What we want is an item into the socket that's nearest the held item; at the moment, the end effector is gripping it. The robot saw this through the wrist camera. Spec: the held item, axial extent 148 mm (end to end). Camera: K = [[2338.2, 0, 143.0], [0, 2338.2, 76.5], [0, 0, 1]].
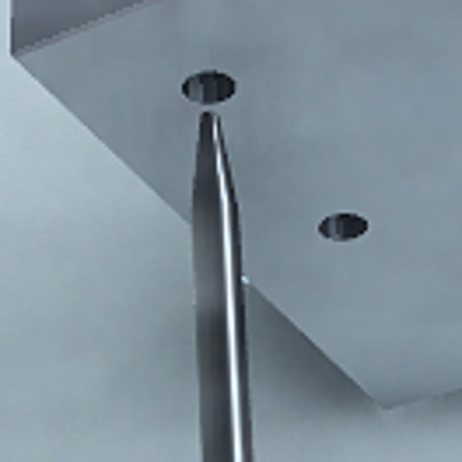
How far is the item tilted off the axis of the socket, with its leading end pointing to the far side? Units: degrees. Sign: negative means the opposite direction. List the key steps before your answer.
If it were straight, the item would be seen about 53° from end-on
It's seen about 57° from end-on
Its tail end leans 57 - 53 = 4° to the far side, so its leading end points to the near side
Final answer: -4
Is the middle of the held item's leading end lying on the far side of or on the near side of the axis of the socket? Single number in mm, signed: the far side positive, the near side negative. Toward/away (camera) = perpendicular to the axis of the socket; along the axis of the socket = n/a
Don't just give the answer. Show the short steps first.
Leading end at (209, 116), socket at (209, 87)
Gap along the axis ≈ 3.1 mm
Pushed straight in, it lands at (208, 91)
Its miss has a component of 3.6 px to the far side
Scale that way ≈ 6.12 px/mm
Offset = 3.6 / 6.12 = 0.6 mm
Final answer: 0.6
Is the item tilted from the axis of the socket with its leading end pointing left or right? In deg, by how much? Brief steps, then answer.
Leading end at (209, 116)
30 mm back along its center line: (223, 392)
If it were straight, that would be at (219, 383)
The difference has a component of 4.0 px right
At about 11.05 px/mm, that's 4.0 / 11.05 = 0.4 mm
Its tail end leans asin(0.4 / 30) = 1° that way, so its leading end points left
Final answer: left, 1 degree
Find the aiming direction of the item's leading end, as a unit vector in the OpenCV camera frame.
[-0.03, -0.83, 0.56]
